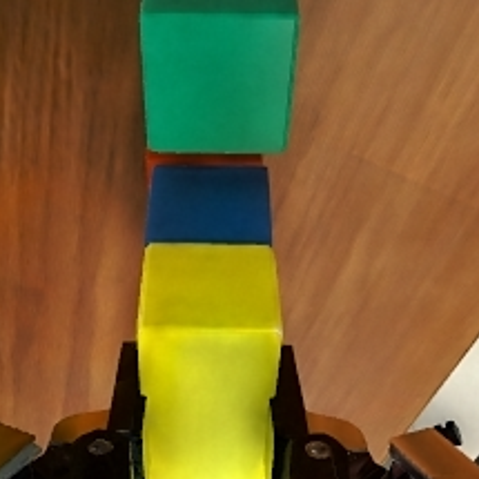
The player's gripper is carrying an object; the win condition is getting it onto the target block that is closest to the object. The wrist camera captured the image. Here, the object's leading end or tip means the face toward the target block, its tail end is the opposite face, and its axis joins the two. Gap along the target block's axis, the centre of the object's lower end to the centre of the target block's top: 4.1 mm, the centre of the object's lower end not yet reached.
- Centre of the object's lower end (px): (206, 340)
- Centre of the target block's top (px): (206, 332)
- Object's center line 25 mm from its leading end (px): (206, 416)
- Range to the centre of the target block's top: 19.2 cm
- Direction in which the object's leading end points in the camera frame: [0.02, -0.68, 0.73]
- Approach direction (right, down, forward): [0.03, -0.75, 0.66]
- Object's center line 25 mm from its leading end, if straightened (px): (205, 423)
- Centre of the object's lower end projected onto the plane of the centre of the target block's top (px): (207, 327)
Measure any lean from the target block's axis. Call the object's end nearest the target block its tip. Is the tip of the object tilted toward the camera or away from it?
away
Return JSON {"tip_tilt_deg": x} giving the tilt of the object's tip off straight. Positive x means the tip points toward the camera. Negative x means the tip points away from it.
{"tip_tilt_deg": -6}
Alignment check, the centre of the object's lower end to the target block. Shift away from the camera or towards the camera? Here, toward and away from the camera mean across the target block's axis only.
Away
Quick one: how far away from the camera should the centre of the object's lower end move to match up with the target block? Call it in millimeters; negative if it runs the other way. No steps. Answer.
1.8
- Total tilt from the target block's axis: 6°
